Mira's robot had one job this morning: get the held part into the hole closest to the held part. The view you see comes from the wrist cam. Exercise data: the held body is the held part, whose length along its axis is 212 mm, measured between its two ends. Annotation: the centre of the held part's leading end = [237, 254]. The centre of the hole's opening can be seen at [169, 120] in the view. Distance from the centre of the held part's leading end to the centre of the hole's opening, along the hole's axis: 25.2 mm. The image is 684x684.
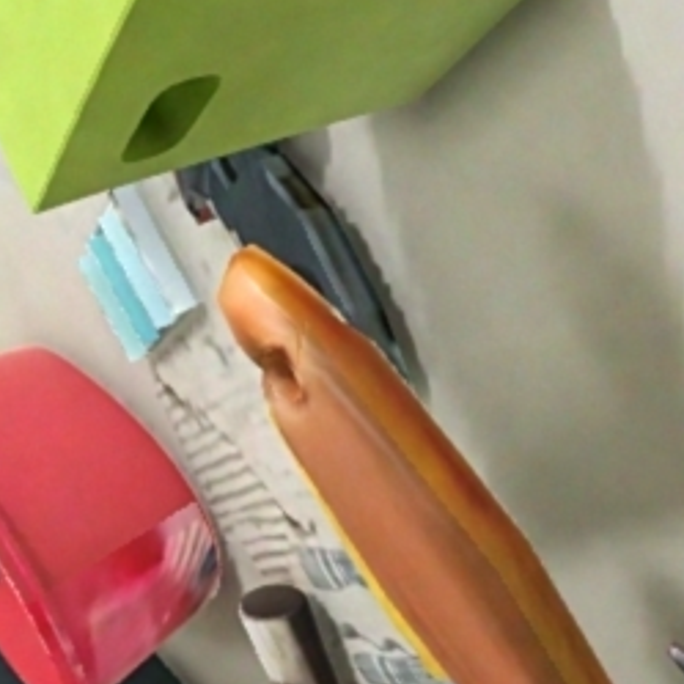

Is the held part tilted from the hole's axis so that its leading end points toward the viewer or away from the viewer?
Toward
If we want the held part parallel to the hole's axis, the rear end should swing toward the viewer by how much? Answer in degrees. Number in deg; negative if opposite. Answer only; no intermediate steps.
3
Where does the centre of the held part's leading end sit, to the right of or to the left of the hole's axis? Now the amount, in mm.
0.8 mm left
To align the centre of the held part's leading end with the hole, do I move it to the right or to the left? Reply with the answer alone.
Right
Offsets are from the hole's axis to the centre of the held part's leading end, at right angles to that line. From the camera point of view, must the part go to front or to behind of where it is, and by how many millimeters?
To behind, 6.1 mm
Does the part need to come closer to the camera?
No.
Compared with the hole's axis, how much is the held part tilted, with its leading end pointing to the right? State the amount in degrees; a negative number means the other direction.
-4
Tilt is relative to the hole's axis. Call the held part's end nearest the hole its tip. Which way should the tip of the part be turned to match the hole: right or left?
Right
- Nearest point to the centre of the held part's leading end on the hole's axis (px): [246, 259]
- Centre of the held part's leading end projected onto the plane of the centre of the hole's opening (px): [157, 109]
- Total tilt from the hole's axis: 5°
